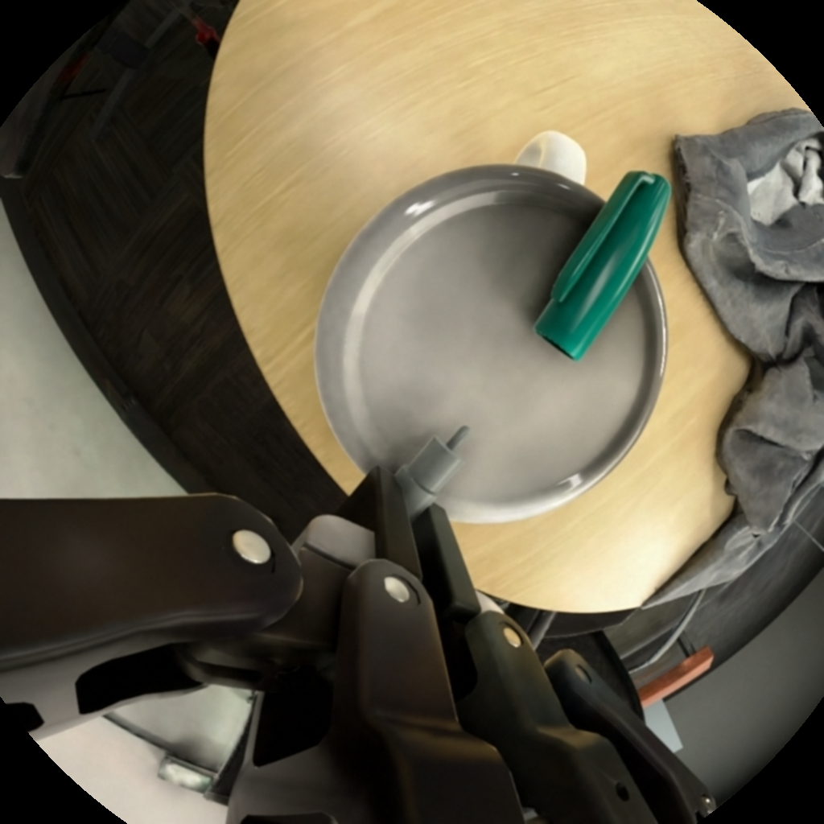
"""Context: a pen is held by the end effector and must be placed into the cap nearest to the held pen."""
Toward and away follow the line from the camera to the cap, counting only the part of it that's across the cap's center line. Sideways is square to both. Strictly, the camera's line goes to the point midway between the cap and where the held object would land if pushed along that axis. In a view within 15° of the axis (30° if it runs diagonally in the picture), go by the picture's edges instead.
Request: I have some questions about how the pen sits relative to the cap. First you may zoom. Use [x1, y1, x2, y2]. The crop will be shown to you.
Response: [390, 170, 730, 510]
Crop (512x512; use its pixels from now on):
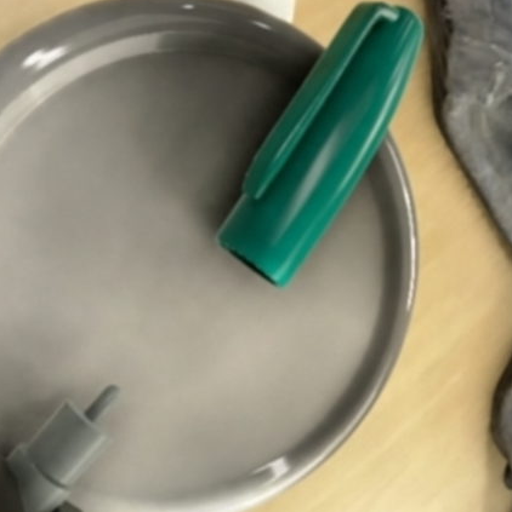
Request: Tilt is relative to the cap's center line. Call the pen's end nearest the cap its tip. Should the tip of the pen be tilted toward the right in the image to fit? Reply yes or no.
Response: no
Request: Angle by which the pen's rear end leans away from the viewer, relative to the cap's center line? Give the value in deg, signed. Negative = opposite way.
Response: -11
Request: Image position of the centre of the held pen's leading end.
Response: (118, 386)
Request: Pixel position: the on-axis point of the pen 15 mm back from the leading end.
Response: (55, 458)
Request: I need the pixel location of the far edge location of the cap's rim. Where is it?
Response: (246, 265)
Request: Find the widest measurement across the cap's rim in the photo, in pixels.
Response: 75
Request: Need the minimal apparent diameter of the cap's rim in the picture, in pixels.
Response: 6
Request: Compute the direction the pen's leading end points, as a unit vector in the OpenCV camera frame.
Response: [0.63, -0.76, -0.15]
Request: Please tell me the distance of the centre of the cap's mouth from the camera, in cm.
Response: 7.7 cm
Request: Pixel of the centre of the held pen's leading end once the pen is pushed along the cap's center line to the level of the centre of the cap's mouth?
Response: (222, 244)
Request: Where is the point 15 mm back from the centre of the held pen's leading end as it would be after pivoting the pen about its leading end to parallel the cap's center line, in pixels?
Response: (63, 457)
